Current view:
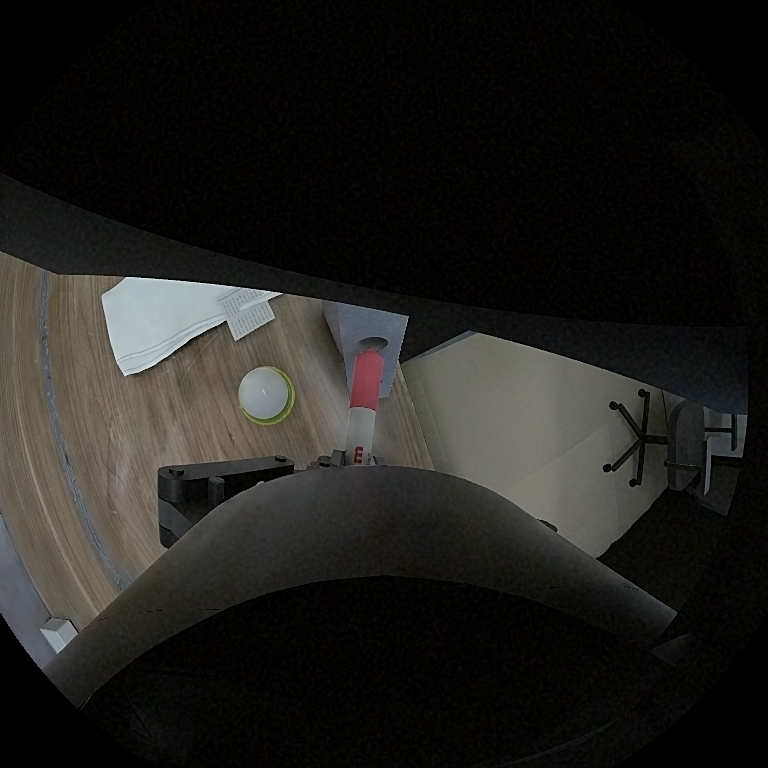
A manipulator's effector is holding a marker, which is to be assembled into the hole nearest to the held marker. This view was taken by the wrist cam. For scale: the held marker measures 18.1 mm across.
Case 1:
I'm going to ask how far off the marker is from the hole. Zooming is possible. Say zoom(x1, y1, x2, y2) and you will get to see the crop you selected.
zoom(300, 310, 460, 470)
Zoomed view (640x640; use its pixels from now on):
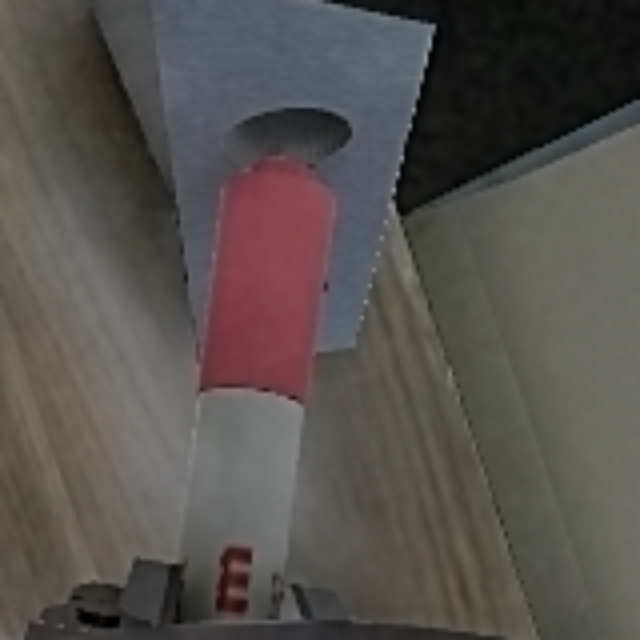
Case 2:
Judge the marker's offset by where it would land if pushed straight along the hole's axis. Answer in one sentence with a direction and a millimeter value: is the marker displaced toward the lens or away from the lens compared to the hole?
It is displaced 4.1 mm away from the lens.
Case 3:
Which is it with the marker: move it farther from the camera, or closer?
Move it closer to the camera, 4.1 mm.
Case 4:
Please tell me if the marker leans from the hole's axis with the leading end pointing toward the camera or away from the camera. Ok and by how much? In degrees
Away, 1°
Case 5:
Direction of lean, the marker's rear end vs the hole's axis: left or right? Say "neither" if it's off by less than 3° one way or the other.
Left
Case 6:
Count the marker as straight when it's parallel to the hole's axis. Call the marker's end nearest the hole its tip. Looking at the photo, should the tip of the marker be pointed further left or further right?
It should be pointed further left.
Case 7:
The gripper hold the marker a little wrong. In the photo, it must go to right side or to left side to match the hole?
Right side
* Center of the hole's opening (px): [286, 139]
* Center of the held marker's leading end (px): [282, 169]
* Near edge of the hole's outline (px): [282, 108]
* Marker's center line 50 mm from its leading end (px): [241, 478]
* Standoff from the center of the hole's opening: 3.1 mm
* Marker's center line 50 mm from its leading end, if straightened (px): [326, 477]
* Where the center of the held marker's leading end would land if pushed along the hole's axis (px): [280, 152]
